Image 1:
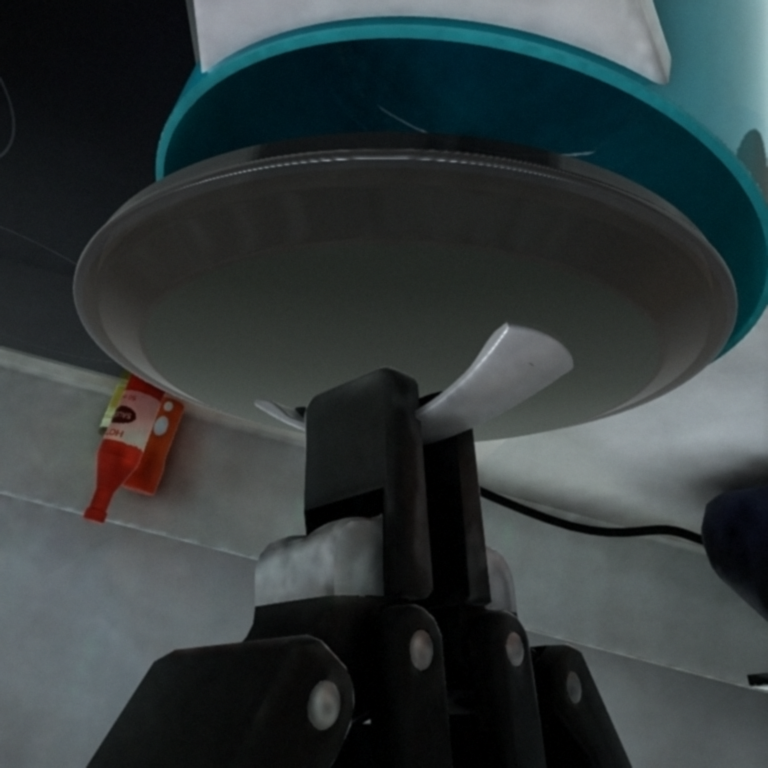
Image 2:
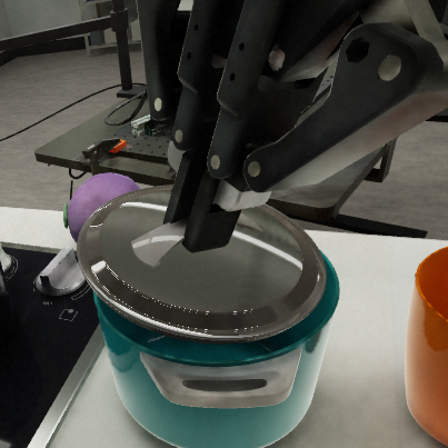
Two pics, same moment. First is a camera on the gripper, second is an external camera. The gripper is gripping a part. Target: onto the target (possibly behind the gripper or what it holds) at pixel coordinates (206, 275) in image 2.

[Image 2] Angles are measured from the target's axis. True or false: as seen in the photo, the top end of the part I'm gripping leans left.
False

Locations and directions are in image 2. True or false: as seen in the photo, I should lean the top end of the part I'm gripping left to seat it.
True

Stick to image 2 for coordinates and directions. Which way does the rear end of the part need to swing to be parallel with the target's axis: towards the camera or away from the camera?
away

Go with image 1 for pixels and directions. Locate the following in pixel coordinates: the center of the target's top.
(442, 284)

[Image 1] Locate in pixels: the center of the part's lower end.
(400, 335)

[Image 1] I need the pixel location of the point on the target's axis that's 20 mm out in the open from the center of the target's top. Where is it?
(421, 376)

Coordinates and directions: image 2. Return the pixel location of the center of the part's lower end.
(194, 254)

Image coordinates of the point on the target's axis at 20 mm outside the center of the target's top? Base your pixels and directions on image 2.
(206, 241)

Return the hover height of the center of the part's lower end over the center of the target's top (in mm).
12.5 mm

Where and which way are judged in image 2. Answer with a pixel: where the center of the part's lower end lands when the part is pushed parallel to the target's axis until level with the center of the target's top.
(194, 275)

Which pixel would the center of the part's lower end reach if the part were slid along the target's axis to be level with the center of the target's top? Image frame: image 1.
(414, 279)

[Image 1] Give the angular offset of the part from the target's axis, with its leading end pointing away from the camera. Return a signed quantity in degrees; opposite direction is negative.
-1

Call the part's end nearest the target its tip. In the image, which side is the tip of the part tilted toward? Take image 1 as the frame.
Left
